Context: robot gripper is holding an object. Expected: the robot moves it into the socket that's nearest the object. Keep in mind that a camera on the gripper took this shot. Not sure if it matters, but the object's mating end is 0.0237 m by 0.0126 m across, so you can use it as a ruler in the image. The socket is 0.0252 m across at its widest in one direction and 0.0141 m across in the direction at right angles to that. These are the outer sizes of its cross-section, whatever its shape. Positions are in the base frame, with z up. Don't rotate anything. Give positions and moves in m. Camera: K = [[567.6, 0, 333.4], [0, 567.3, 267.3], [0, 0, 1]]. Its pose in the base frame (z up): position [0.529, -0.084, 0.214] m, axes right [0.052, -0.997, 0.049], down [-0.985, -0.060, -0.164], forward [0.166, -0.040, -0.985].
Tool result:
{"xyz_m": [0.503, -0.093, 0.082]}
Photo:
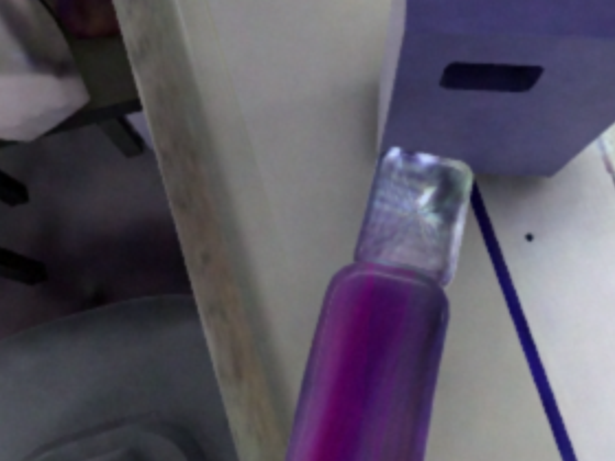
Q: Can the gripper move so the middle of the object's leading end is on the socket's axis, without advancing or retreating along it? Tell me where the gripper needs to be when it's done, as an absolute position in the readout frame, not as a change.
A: [0.503, -0.110, 0.078]
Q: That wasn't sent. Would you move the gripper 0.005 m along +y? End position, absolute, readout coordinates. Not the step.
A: [0.503, -0.088, 0.082]
